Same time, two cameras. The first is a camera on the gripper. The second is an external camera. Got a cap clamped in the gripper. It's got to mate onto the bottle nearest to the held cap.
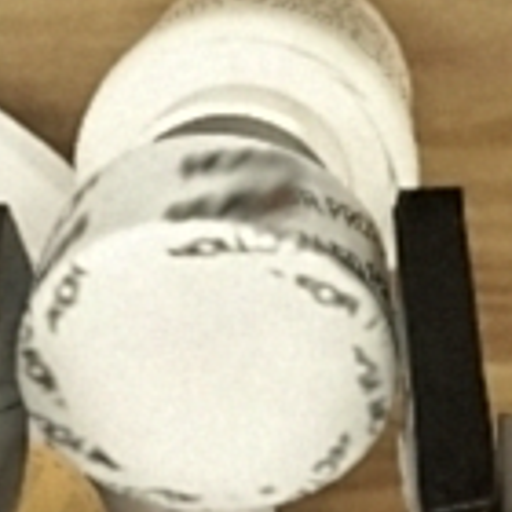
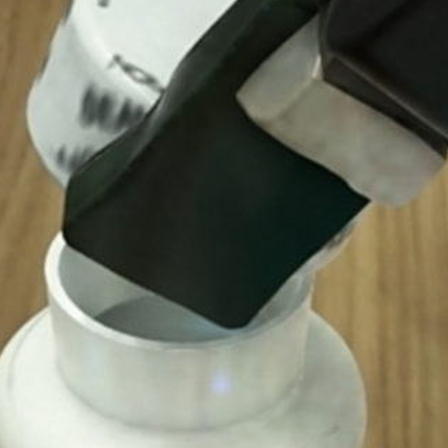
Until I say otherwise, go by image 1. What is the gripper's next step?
Tilt the cap's tail end 9° left and 20° toward the camera, pivoting on its leading end. Move the cap 0.6 mm toward the camera. Then slide it straight on.
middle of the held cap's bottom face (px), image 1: (216, 268)
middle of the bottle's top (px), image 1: (228, 228)
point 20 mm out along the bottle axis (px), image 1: (209, 282)
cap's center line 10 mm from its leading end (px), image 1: (210, 329)
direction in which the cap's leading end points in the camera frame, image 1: [0.03, -0.50, 0.87]
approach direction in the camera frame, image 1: [0.08, -0.15, 0.99]
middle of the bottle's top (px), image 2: (183, 265)
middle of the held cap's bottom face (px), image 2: (189, 174)
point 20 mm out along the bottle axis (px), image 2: (184, 126)
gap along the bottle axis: 13.4 mm
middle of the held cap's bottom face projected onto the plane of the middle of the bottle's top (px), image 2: (188, 265)
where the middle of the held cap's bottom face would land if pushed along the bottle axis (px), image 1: (228, 233)
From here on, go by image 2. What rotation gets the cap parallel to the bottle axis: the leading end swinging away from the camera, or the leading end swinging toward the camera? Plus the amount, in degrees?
away, 1°
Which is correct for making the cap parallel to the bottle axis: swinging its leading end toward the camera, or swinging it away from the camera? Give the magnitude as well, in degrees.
away, 1°
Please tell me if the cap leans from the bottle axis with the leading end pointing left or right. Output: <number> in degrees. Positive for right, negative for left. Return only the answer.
-21
